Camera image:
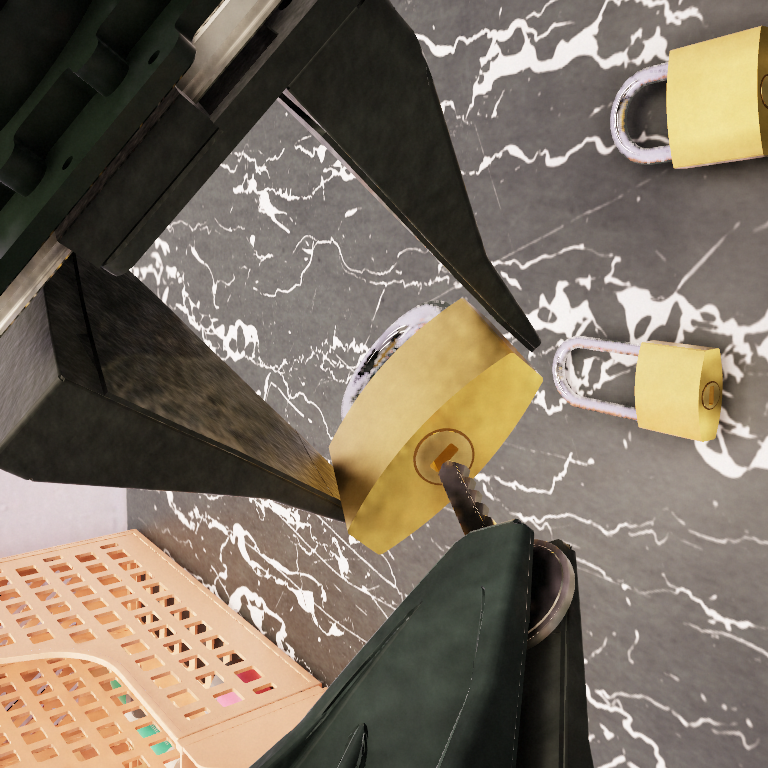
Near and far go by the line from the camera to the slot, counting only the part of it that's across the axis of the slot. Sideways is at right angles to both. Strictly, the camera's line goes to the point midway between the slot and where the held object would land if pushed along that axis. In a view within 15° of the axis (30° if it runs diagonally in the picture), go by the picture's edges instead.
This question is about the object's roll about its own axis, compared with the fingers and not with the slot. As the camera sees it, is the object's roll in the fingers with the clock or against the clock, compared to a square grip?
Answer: with the clock
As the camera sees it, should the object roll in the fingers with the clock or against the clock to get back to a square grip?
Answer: against the clock
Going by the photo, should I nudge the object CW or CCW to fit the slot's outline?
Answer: Nudge it 10° CCW.
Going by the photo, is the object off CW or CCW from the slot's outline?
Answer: It's off 10° CW.
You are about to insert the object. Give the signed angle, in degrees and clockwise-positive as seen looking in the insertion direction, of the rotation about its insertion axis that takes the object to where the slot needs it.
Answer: -10°
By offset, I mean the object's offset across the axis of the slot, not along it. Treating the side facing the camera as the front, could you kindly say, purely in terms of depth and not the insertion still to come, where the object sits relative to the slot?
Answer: In front of it
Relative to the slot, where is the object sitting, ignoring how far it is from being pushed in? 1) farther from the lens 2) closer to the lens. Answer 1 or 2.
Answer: 2
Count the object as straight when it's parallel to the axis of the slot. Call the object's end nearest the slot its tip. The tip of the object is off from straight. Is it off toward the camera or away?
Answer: toward
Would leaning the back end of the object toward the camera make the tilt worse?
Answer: No
